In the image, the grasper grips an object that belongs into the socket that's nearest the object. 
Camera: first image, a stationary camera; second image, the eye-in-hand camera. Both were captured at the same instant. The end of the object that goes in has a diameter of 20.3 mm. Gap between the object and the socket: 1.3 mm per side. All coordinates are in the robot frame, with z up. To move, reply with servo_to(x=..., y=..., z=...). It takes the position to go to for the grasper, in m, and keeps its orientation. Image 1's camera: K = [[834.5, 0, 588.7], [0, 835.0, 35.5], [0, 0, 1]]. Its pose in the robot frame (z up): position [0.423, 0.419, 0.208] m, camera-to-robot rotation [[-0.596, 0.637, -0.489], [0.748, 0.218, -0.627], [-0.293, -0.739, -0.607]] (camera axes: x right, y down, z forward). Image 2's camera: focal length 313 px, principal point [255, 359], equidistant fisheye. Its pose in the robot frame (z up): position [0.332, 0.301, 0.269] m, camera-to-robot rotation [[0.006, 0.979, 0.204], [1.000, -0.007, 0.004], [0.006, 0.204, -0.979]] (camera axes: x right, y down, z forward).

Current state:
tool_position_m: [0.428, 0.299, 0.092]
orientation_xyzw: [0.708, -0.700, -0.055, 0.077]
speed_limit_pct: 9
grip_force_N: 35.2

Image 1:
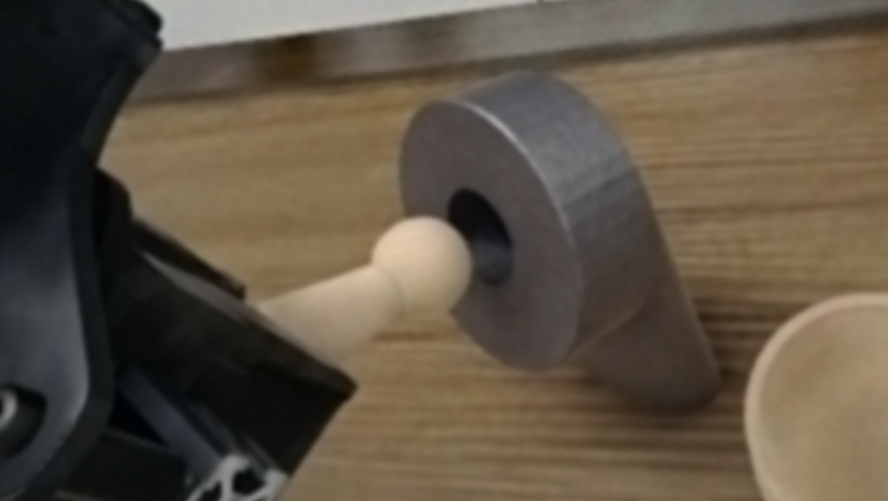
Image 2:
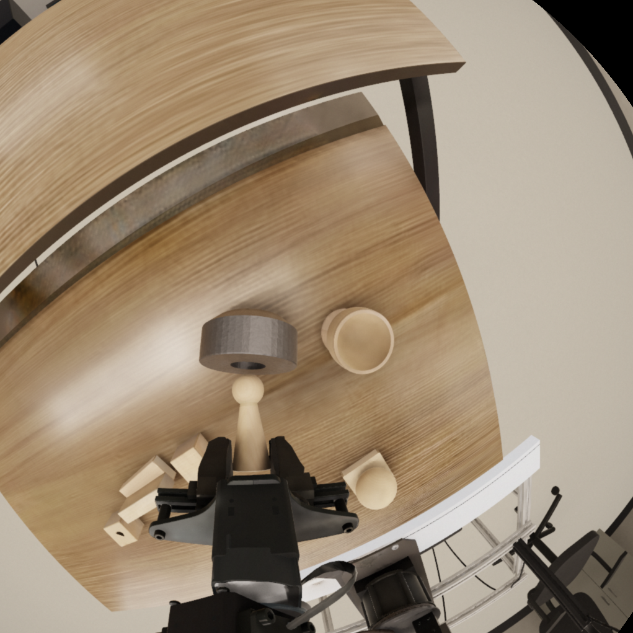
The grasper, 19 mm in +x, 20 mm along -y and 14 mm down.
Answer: servo_to(x=0.447, y=0.279, z=0.078)
